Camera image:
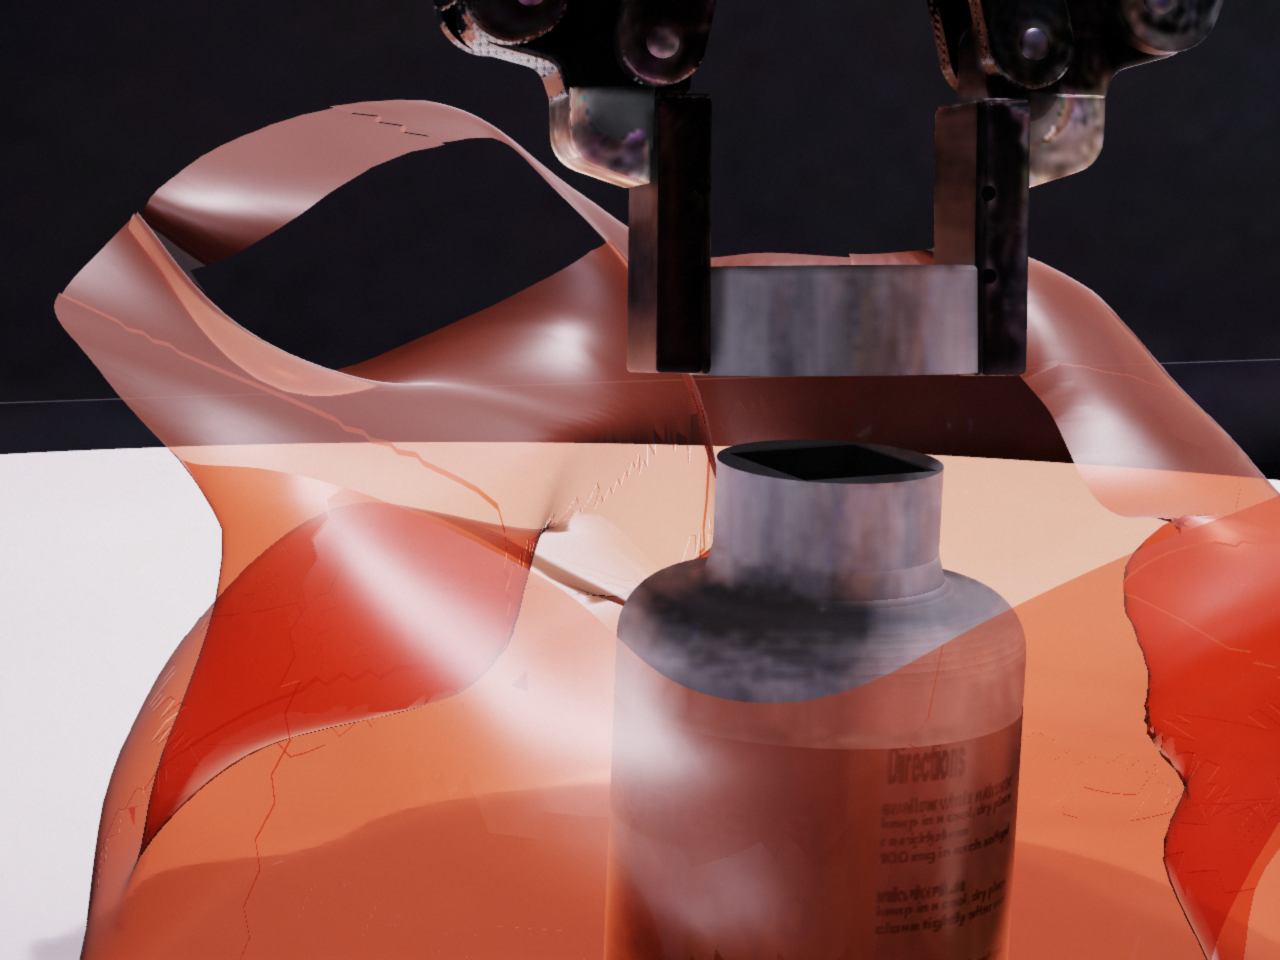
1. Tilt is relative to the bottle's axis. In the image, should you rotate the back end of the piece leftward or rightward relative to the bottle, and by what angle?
Rightward, 3°

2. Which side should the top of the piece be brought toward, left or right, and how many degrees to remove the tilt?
Right, 3°

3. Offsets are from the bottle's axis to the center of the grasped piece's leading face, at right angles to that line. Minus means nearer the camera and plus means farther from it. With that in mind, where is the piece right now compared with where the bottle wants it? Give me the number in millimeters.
+1.6 mm

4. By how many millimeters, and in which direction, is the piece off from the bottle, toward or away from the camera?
1.6 mm away from the camera

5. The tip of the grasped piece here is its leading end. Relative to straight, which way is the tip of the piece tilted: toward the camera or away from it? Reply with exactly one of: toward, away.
toward

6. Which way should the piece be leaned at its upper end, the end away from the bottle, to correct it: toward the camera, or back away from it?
Toward the camera
